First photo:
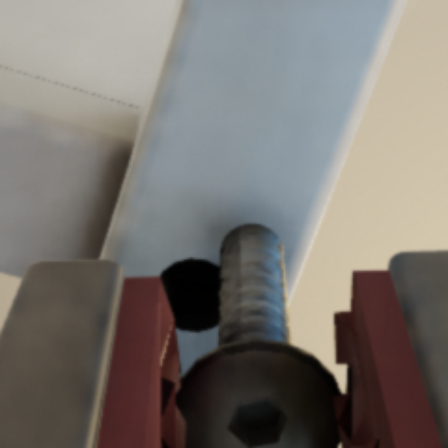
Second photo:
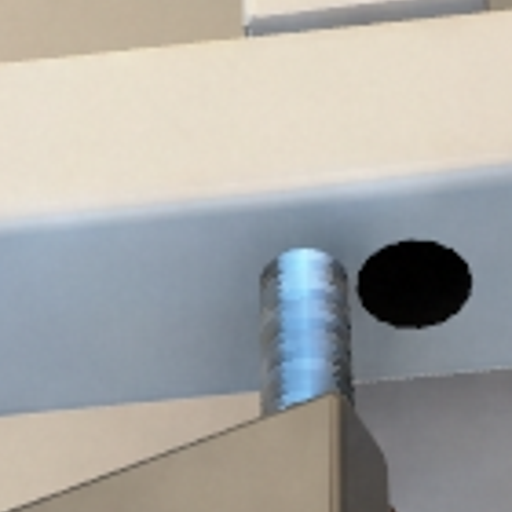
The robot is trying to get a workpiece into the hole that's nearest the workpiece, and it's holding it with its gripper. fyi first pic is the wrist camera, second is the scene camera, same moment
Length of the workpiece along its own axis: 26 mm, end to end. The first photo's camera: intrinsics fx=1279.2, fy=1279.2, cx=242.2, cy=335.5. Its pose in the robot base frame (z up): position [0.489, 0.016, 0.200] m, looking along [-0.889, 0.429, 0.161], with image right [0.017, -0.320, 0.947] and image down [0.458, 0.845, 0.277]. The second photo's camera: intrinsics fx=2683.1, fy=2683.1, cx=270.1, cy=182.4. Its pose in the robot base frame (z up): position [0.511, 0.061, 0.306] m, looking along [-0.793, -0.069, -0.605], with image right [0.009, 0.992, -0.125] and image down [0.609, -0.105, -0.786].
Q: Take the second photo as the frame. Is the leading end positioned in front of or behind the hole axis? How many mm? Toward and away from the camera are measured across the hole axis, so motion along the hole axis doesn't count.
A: 2 mm in front
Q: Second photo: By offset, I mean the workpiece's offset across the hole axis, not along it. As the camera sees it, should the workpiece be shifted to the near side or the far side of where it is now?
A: the far side
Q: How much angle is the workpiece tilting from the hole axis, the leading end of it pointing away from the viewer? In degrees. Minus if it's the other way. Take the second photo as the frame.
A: -1
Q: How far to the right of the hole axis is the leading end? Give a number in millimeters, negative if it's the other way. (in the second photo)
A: -6
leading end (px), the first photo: (251, 249)
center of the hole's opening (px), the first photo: (194, 295)
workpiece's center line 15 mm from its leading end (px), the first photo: (254, 339)
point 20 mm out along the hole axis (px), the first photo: (188, 427)
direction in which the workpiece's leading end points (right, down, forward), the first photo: [-0.01, -0.45, 0.89]
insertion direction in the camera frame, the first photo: [-0.02, -0.46, 0.89]
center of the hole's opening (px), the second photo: (414, 284)
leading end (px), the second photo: (304, 276)
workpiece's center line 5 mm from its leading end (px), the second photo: (305, 337)
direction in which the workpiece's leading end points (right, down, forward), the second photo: [-0.01, -0.62, 0.79]
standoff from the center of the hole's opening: 2 mm
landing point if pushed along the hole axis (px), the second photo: (303, 256)
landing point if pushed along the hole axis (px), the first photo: (250, 241)
